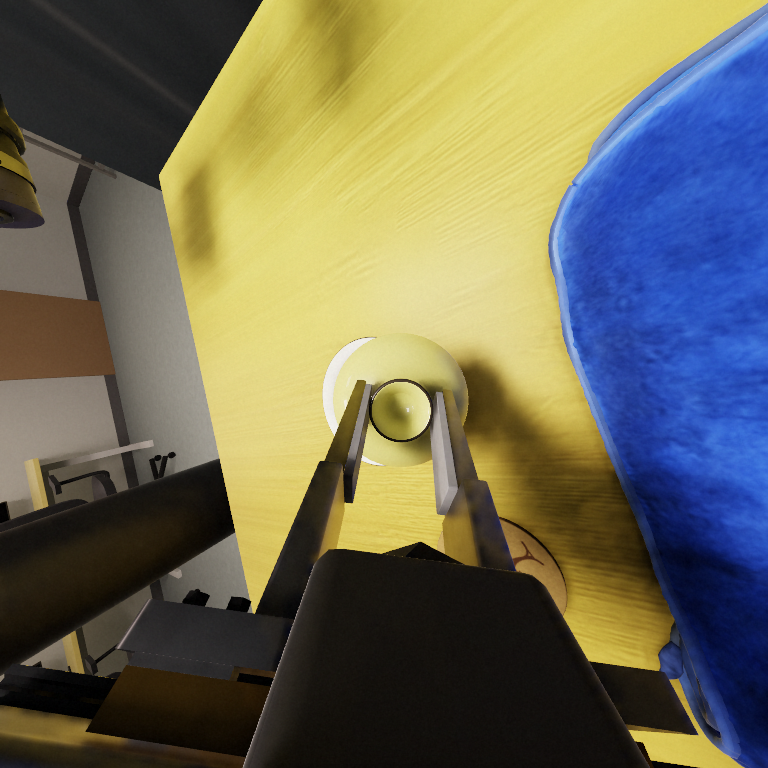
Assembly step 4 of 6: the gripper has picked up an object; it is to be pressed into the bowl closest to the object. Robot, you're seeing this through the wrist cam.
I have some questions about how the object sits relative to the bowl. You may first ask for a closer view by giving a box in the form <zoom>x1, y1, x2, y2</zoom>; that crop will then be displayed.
<zoom>230, 140, 610, 520</zoom>
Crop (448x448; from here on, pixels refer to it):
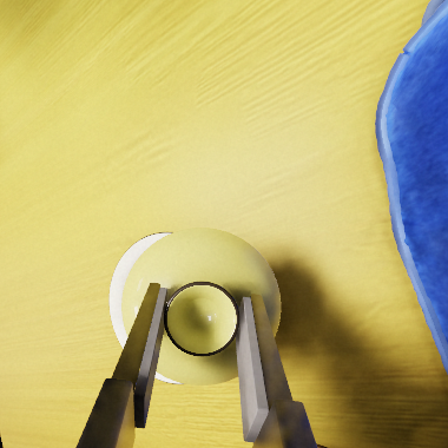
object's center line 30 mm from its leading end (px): [201, 318]
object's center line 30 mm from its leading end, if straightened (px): [165, 320]
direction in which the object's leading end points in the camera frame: [0.05, -0.07, 1.00]

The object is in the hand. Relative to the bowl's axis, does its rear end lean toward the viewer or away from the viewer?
toward
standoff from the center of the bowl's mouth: 18.8 mm
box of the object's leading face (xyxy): [122, 228, 279, 384]

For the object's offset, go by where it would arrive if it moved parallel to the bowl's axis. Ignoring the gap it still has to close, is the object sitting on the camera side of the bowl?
Yes

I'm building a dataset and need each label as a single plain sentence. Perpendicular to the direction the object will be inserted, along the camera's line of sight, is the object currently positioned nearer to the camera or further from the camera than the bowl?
It is positioned nearer to the camera.
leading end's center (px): [200, 307]
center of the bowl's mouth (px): [166, 310]
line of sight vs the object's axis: 8 deg
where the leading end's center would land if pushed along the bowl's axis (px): [215, 301]
